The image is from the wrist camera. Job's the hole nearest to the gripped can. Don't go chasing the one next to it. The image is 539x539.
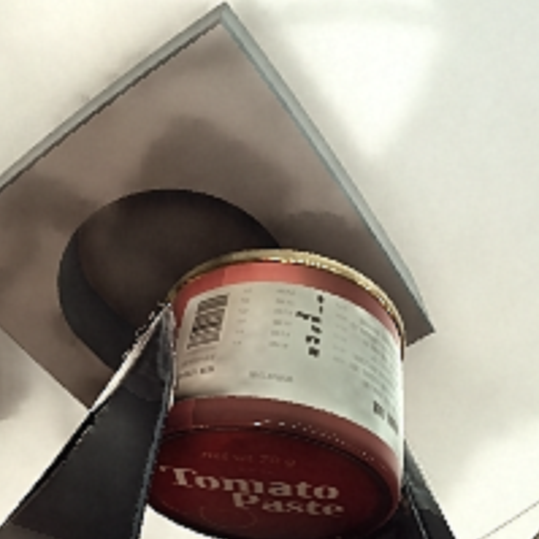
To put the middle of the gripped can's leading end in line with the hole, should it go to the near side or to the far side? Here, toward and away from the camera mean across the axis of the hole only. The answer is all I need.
near side
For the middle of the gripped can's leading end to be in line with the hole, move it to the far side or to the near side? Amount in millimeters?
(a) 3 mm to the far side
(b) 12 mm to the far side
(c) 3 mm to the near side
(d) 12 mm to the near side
c
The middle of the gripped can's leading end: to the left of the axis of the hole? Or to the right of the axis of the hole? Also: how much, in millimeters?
25 mm right
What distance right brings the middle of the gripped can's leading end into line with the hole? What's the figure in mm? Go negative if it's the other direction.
-25
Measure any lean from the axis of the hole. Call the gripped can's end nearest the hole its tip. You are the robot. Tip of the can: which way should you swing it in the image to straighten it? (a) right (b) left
b
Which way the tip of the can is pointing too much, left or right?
It points too much to the right.
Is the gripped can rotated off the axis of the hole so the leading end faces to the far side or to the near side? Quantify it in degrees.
13° to the near side
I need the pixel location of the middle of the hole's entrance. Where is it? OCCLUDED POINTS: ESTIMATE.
[173, 299]
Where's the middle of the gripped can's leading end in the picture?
[281, 340]
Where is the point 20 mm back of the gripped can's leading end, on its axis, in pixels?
[270, 415]
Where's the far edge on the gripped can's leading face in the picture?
[274, 409]
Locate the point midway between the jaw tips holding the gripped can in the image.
[265, 386]
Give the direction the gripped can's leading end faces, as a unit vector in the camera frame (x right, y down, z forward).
[0.17, -0.71, 0.68]
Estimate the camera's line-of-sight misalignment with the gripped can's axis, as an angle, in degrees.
50
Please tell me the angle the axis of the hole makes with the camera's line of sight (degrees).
34
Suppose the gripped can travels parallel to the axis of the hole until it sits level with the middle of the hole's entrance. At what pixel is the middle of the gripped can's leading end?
[279, 314]
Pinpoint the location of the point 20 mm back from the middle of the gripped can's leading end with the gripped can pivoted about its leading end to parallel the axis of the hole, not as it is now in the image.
[285, 401]
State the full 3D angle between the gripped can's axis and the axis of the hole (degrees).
15
